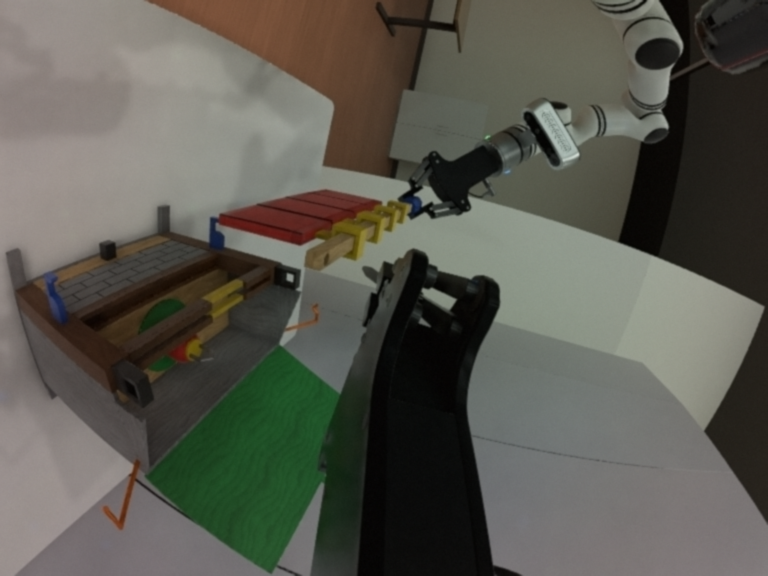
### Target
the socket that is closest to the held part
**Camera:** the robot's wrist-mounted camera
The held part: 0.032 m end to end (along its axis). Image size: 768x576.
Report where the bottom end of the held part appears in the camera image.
(362, 267)

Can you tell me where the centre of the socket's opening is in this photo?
(326, 259)

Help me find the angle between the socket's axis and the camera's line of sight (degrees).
70 degrees

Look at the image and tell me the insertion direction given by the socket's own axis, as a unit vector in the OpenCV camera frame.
[-0.95, -0.26, 0.17]

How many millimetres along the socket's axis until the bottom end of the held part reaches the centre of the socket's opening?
20 mm

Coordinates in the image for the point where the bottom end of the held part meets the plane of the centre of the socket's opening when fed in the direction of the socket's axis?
(325, 257)

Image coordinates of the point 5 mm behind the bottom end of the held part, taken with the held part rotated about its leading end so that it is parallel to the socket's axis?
(372, 270)

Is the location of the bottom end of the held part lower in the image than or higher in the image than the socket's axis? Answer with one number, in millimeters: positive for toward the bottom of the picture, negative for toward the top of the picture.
-1

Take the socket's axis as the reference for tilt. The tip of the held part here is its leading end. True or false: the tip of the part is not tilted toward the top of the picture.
False

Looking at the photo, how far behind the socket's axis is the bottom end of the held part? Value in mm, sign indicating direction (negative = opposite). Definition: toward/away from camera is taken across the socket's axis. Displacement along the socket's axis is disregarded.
-2

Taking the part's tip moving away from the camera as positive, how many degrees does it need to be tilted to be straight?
-18°

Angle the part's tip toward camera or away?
toward

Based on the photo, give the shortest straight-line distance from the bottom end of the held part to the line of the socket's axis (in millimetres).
2 mm
